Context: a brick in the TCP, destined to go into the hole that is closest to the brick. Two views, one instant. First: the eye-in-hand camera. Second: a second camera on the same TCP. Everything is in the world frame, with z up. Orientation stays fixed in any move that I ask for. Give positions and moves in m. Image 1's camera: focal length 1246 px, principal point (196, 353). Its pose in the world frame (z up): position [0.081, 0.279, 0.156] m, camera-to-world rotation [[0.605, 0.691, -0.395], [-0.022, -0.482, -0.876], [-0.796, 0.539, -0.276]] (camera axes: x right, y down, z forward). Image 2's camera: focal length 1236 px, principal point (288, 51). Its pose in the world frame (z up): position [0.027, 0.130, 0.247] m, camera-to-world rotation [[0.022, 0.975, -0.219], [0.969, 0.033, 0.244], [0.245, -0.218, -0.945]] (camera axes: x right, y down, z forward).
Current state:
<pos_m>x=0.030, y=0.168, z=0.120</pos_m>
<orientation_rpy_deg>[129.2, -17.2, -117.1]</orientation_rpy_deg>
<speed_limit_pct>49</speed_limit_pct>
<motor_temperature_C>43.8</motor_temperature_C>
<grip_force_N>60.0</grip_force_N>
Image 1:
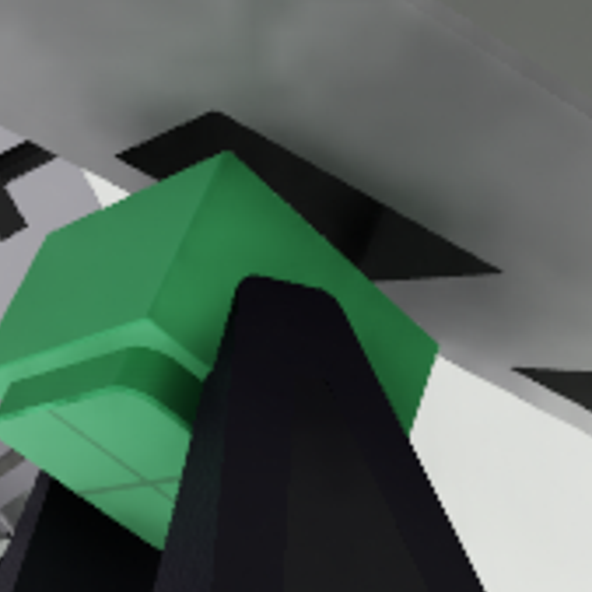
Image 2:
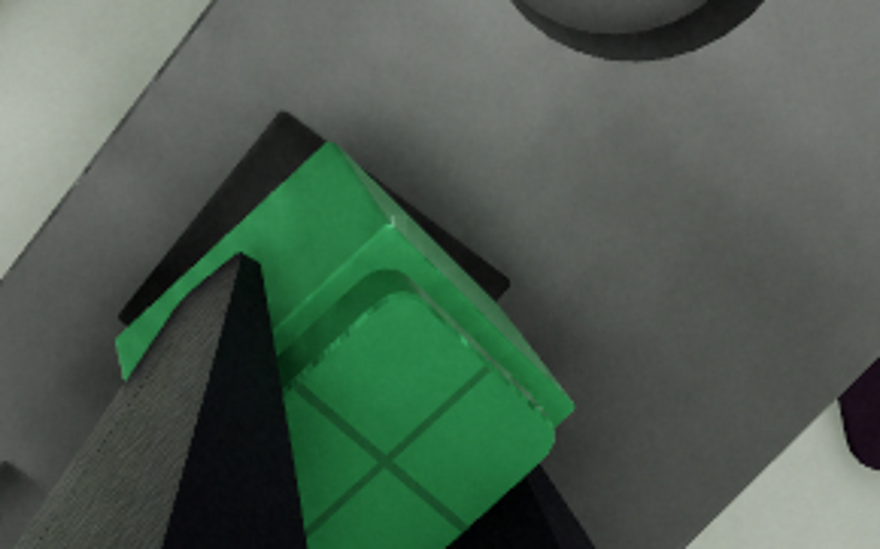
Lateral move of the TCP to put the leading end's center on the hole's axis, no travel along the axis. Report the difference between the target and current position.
x=0.002, y=-0.001, z=-0.001
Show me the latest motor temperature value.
43.8 C
